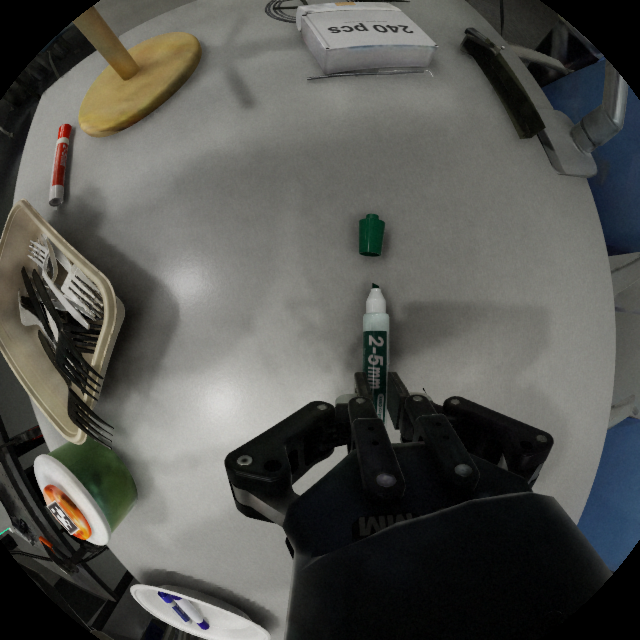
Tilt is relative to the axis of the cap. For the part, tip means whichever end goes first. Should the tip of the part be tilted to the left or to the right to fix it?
The tip should be tilted to the right.
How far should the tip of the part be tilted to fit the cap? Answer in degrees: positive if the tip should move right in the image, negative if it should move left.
+5.8°
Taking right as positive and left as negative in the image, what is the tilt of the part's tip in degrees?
-5.8°
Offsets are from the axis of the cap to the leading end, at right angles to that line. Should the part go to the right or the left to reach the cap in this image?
The left
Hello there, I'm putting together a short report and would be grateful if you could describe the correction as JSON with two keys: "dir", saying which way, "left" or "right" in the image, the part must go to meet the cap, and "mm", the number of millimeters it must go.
{"dir": "left", "mm": 5}
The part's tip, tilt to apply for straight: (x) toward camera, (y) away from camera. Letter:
x
